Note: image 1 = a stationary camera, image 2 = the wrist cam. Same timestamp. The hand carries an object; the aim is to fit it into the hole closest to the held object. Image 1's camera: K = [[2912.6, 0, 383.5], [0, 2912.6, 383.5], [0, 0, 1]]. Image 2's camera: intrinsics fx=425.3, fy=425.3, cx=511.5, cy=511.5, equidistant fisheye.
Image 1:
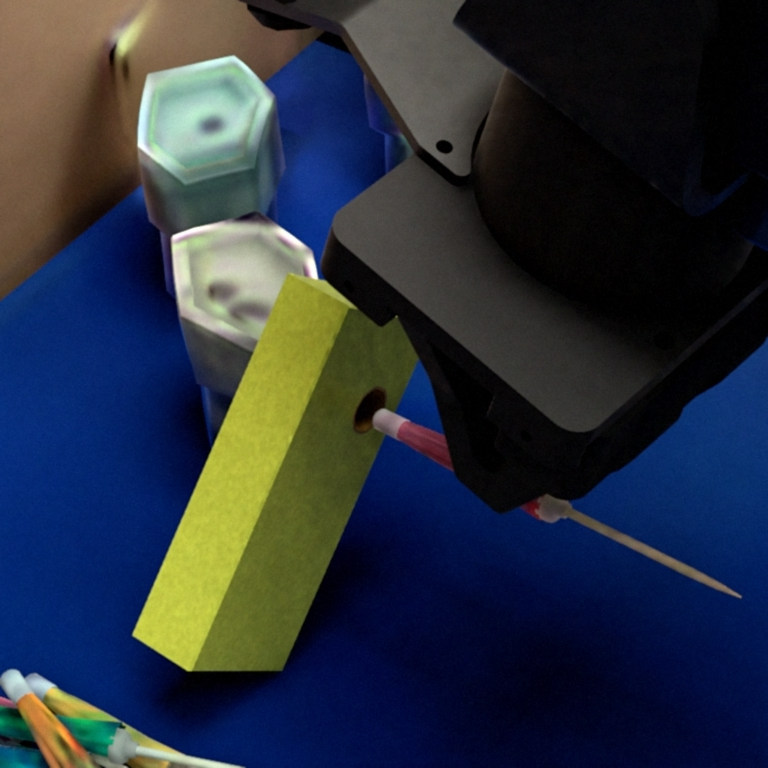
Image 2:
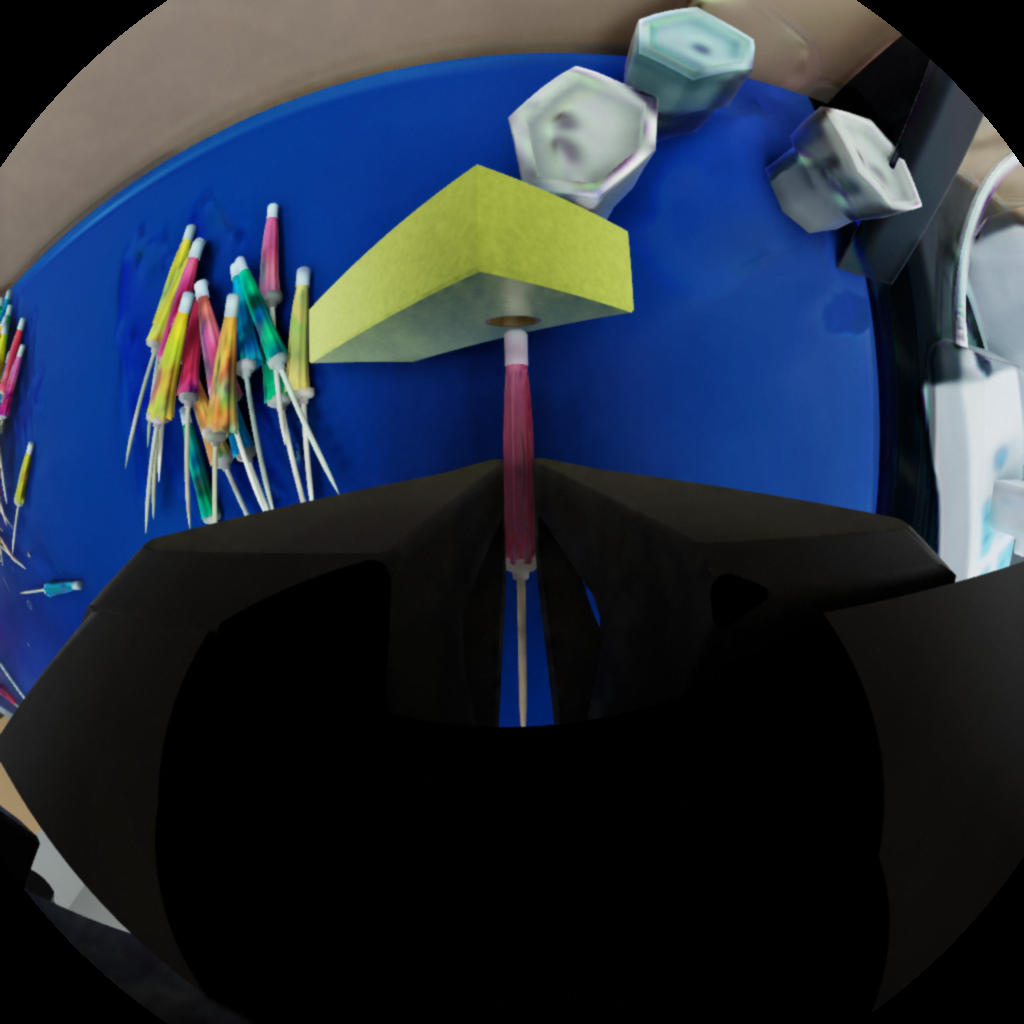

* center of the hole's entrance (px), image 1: [369, 410]
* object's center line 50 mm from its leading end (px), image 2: [520, 555]
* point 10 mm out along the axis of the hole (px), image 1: [403, 428]
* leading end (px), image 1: [376, 417]
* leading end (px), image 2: [515, 329]
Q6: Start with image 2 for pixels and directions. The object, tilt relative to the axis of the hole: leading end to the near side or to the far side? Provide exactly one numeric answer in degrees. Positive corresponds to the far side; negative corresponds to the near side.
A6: +4
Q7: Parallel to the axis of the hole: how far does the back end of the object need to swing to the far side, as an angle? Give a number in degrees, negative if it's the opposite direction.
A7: +4
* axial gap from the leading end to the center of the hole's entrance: 0.002 m
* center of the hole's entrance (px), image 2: [513, 321]
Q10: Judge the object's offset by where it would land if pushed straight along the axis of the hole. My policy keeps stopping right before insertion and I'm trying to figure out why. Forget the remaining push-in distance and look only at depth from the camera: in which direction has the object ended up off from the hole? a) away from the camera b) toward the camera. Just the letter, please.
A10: a
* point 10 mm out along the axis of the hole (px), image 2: [514, 366]
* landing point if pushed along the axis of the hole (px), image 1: [371, 414]
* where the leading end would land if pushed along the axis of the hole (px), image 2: [515, 322]
